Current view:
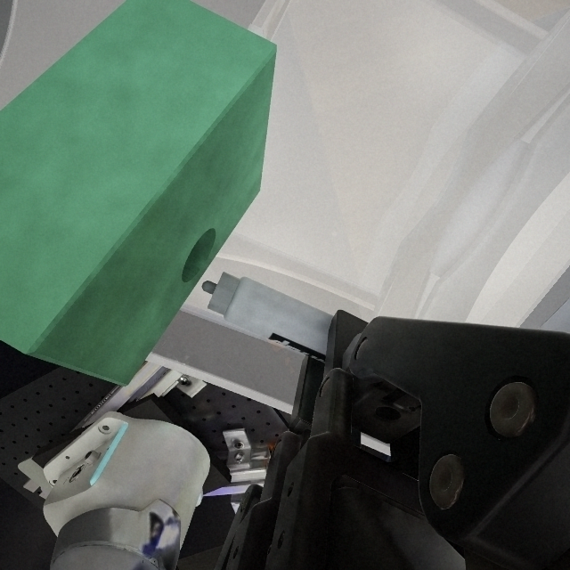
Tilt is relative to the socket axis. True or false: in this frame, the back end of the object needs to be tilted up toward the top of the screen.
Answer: False
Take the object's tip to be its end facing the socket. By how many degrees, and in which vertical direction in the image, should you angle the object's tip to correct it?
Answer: 5.2° up
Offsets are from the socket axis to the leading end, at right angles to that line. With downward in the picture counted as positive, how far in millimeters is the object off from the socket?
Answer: +8.1 mm
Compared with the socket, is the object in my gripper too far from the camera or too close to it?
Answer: It's too far from the camera.
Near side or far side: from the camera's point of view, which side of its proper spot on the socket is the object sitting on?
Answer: Far side
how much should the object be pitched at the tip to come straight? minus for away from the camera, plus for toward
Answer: -10.6°
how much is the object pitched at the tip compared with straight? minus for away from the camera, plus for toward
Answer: +10.6°
